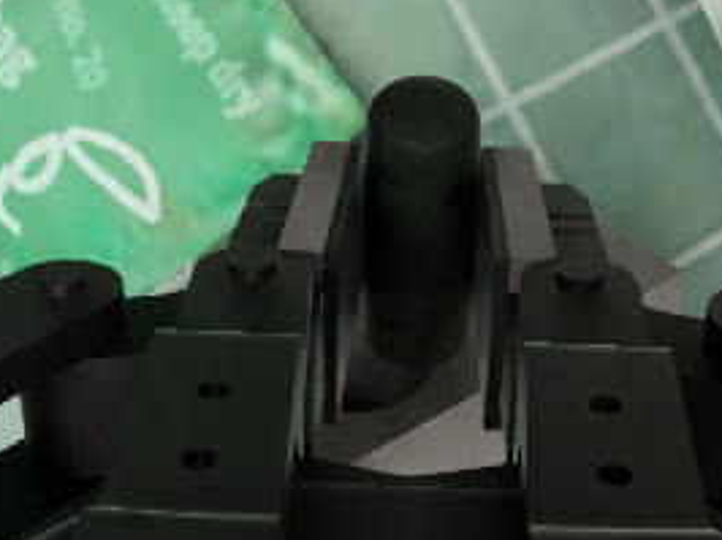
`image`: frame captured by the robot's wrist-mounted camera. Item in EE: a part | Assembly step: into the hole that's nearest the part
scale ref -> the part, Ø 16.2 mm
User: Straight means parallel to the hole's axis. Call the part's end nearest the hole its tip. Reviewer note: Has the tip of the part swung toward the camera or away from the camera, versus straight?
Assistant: The tip has swung 13° away from the camera.
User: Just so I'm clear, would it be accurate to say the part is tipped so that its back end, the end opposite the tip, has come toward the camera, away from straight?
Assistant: Yes
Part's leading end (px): (417, 323)
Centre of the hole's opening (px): (357, 362)
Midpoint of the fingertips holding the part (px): (418, 232)
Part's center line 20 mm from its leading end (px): (419, 231)
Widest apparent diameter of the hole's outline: 149 px
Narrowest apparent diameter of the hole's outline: 94 px
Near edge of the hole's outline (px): (357, 412)
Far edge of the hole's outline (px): (358, 317)
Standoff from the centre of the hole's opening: 0.60 cm
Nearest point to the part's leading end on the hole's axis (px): (356, 331)
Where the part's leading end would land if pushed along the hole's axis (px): (417, 354)
